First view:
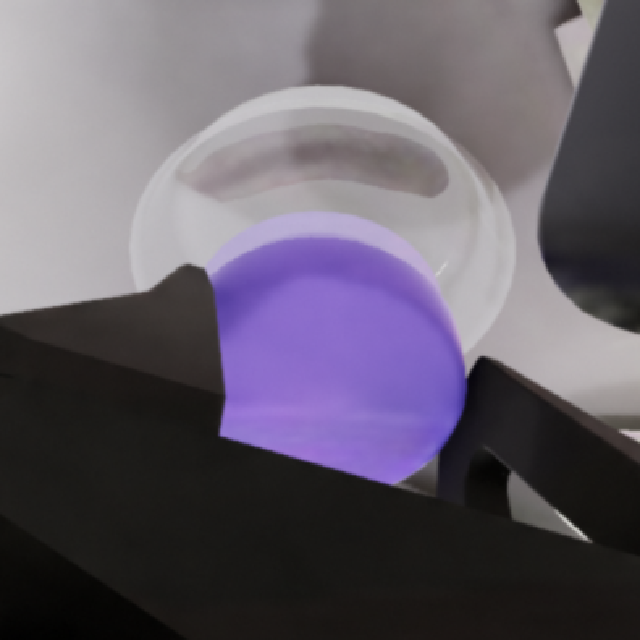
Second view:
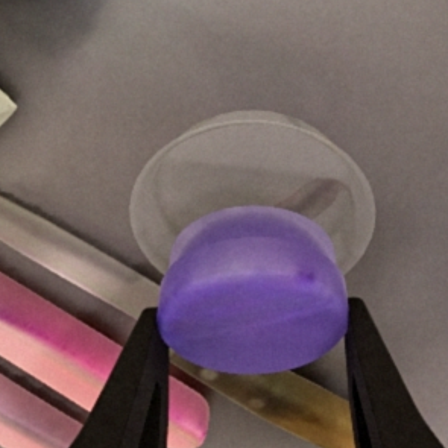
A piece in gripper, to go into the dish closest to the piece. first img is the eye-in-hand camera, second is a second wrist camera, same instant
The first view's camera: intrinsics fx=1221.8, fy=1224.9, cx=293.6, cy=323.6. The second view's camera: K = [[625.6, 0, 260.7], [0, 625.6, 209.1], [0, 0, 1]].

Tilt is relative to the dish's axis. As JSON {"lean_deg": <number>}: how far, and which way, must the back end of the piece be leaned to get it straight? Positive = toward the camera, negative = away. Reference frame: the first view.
{"lean_deg": -7}
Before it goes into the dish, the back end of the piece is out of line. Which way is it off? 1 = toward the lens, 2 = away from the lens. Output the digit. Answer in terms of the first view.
1
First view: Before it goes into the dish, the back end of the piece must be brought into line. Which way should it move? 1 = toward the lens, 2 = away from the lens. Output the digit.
2
